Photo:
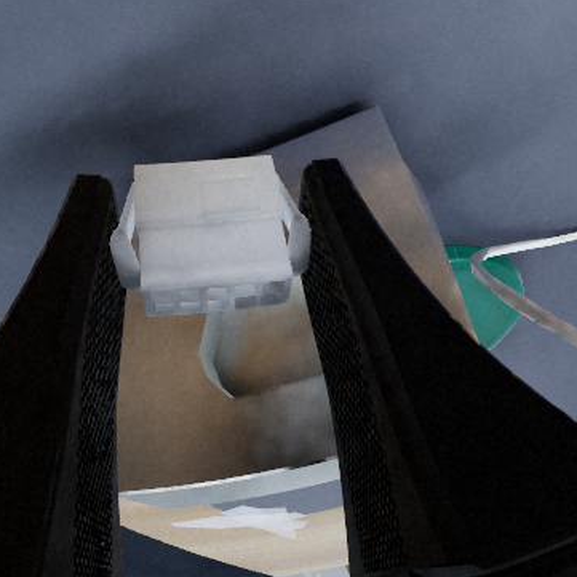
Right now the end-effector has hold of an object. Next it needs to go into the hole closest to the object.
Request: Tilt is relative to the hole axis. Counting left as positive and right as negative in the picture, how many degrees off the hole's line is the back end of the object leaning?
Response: -24°
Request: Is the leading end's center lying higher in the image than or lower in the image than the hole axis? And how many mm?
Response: 0.1 mm lower
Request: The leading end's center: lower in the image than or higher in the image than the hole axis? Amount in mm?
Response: 0.1 mm lower
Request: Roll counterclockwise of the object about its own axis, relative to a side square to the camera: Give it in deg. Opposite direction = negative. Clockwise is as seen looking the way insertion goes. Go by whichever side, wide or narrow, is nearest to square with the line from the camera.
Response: 4
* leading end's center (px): [210, 253]
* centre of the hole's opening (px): [278, 323]
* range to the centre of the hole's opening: 13.4 cm
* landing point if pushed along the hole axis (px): [278, 323]
